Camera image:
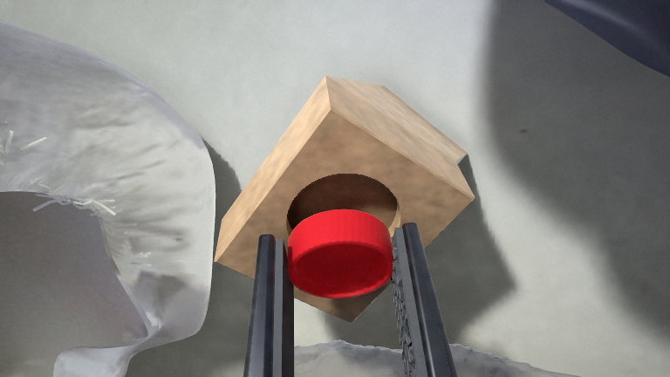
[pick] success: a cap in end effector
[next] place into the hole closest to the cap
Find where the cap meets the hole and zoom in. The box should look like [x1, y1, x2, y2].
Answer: [230, 100, 450, 320]
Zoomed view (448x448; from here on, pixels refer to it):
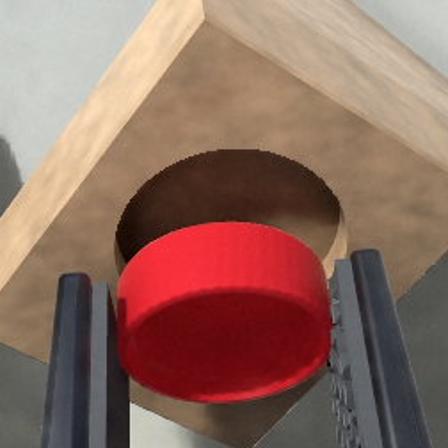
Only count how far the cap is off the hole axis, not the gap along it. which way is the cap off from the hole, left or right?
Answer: left
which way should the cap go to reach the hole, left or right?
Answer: right
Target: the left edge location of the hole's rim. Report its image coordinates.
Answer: (115, 264)
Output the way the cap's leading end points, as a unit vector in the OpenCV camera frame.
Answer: [-0.06, -0.75, 0.66]
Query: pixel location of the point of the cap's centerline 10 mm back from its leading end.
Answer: (226, 341)
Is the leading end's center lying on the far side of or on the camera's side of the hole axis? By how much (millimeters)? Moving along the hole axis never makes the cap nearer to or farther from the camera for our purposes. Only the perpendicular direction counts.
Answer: camera's side, 0.7 mm
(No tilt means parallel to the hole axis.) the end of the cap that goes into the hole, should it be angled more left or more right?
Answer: left
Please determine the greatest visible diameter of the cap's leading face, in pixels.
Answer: 208 px
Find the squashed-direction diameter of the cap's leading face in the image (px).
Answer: 121 px
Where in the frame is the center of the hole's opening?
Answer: (231, 248)
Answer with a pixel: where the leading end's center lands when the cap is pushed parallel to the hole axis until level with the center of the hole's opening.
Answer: (217, 247)
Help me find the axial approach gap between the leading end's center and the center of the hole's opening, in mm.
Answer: 8.8 mm
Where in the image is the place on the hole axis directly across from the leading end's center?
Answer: (236, 284)
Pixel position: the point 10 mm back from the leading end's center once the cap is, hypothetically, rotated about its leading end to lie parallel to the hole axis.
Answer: (227, 328)
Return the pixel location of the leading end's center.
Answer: (221, 283)
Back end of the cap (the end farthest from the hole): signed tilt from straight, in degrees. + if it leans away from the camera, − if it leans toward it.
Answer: 16.0°
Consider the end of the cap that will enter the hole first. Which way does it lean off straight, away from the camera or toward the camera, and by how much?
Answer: Toward the camera, 16.0°
